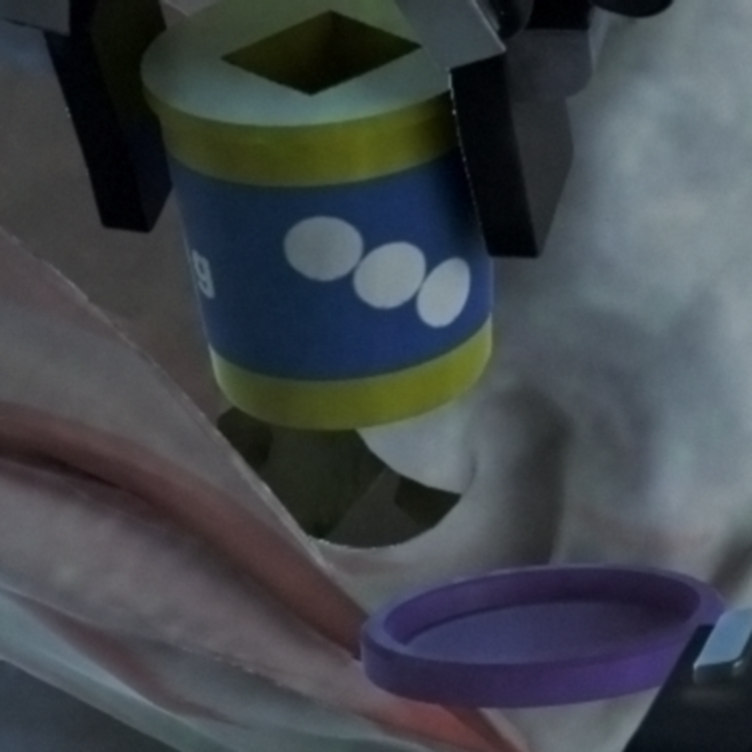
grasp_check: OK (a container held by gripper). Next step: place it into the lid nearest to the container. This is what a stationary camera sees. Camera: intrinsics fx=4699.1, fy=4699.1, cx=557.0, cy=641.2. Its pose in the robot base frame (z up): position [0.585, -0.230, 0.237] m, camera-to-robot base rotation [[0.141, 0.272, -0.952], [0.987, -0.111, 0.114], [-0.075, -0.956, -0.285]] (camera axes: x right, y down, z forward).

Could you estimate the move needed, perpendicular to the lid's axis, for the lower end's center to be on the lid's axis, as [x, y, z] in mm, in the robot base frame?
[1.3, 23.1, 0.0]

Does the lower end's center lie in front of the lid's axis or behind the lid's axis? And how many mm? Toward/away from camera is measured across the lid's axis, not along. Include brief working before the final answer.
Lower end at (354,366), lid at (541,611)
Gap along the axis ≈ 37.6 mm
Pushed straight in, it lands at (377,627)
Its miss has a component of 2.0 px toward the viewer
Scale that way ≈ 1.98 px/mm
Offset = 2.0 / 1.98 = 1.0 mm
Answer: In front, 1.0 mm

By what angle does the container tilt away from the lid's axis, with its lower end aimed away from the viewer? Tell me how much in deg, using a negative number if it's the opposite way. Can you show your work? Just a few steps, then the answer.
If it were straight, the container would be seen about 77° from end-on
It's seen about 62° from end-on
Its rear end leans 77 - 62 = 15° toward the viewer, so its lower end points away from the viewer
Answer: +15

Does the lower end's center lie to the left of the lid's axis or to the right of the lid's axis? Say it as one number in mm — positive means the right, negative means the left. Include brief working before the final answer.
Lower end at (354,366), lid at (541,611)
Gap along the axis ≈ 37.6 mm
Pushed straight in, it lands at (377,627)
Its miss has a component of 164.6 px to the left
Scale that way ≈ 7.12 px/mm
Offset = 164.6 / 7.12 = 23.1 mm
Answer: -23.1

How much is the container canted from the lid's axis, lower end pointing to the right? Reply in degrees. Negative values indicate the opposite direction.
+1

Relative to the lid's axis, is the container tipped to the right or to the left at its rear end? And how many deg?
Left, 1°

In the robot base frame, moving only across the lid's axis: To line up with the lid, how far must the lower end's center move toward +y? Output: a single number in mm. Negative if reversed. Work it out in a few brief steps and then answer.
Move to the right ≈ 23.1 mm, along [0.10, 1.00, 0.00]
Move away from the viewer ≈ 1.0 mm, along [-1.00, 0.10, 0.00]
y: 23.1 × 1.0 + 1.0 × 0.1 = 23.2 mm
Answer: +23.2

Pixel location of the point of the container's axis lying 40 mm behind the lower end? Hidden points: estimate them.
(324,102)

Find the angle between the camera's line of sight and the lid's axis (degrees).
74°

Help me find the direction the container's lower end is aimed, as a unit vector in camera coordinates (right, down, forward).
[0.08, 0.85, 0.52]

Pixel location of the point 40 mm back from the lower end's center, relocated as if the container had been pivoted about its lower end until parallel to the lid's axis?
(328,79)

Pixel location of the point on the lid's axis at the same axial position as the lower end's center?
(521,351)

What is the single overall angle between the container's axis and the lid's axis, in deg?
15°
